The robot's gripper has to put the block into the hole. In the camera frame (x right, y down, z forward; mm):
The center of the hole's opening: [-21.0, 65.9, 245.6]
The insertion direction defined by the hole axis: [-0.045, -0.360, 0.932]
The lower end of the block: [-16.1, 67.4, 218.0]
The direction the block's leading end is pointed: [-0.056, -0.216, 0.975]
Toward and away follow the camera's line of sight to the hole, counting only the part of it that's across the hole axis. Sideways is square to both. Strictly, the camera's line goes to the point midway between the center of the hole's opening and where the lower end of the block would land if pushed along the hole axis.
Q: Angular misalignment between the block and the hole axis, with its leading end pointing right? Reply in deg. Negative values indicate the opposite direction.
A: 0
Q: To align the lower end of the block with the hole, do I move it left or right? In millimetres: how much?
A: left, 3.1 mm
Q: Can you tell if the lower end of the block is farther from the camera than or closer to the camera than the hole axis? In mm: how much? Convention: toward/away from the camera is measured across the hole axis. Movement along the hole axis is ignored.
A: closer, 8.8 mm
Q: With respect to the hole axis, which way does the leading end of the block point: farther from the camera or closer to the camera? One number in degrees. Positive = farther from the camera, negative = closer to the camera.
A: +9
